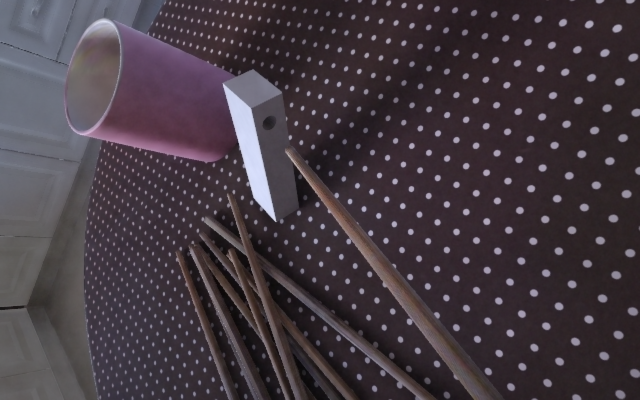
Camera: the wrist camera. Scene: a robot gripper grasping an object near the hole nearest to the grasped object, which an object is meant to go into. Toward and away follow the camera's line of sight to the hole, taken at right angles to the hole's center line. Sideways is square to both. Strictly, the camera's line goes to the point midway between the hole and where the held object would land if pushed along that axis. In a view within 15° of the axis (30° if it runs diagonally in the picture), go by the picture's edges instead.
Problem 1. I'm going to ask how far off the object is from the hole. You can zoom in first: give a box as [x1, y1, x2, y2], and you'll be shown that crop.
[220, 70, 340, 190]
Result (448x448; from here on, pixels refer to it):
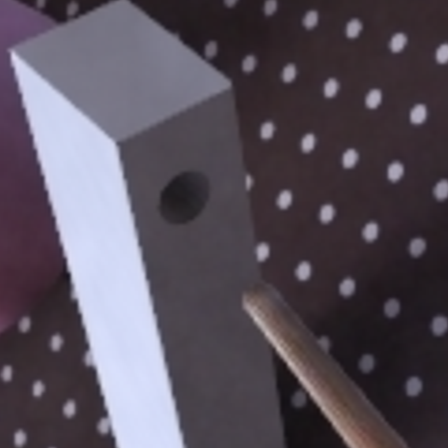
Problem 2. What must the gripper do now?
Tilt the object's rear end 6.4° toward the top of the picture and 5.6° to the far side, pivoting on its leading end. Move the object 3.6 mm toward the top of the picture and 2.0 mm to the far side. Then slide it straight in.
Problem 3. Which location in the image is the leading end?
[257, 295]
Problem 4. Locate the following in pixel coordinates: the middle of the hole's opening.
[184, 197]
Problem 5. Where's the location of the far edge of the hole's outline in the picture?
[201, 212]
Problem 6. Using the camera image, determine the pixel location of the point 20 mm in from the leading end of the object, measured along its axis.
[323, 378]
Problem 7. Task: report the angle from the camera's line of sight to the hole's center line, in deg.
45.8
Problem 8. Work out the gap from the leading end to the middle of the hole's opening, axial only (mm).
25.0
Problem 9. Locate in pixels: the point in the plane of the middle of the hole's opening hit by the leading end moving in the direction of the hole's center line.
[161, 209]
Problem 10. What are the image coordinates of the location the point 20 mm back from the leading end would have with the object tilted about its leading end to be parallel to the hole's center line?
[342, 372]
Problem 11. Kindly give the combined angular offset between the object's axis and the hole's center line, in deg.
8.5
